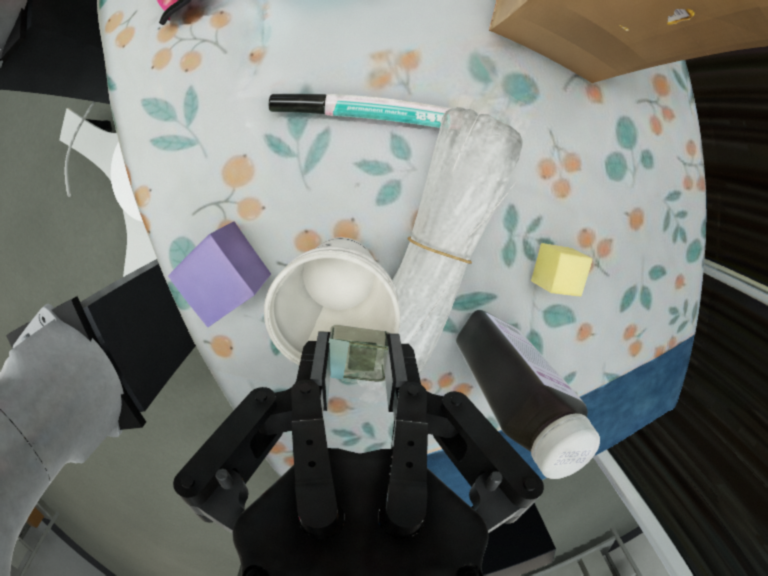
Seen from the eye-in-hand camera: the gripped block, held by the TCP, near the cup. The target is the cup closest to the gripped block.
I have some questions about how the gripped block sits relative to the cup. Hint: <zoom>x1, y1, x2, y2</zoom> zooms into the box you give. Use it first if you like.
<zoom>200, 150, 520, 470</zoom>
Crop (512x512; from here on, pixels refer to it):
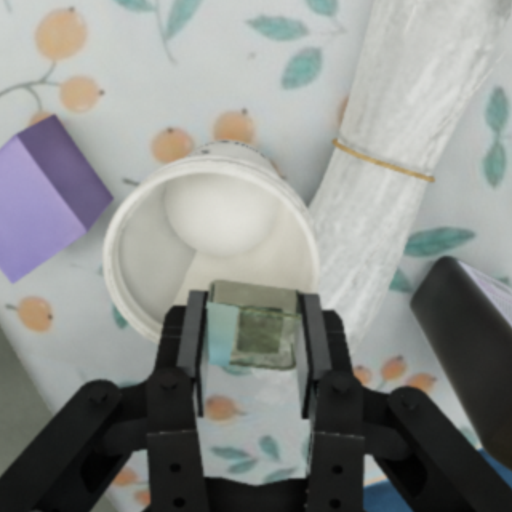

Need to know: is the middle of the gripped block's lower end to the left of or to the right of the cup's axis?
Right

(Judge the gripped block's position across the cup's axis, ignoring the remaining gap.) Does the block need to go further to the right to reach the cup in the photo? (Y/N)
N

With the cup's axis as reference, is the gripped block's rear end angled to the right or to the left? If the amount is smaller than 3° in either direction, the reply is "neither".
neither

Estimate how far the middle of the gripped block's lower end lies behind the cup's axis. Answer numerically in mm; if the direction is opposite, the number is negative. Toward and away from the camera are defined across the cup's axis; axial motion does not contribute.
12.1

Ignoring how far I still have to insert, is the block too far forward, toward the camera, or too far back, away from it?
It's too far back.

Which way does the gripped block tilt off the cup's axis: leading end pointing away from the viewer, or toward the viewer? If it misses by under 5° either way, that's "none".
Toward
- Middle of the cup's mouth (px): [210, 272]
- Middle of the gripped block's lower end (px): [254, 313]
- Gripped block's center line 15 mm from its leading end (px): [253, 342]
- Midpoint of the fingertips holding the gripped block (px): [253, 325]
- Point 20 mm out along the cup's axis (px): [206, 300]
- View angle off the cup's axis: 25°
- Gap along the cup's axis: 4.4 mm
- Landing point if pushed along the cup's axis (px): [254, 307]
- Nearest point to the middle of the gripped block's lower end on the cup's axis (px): [209, 278]
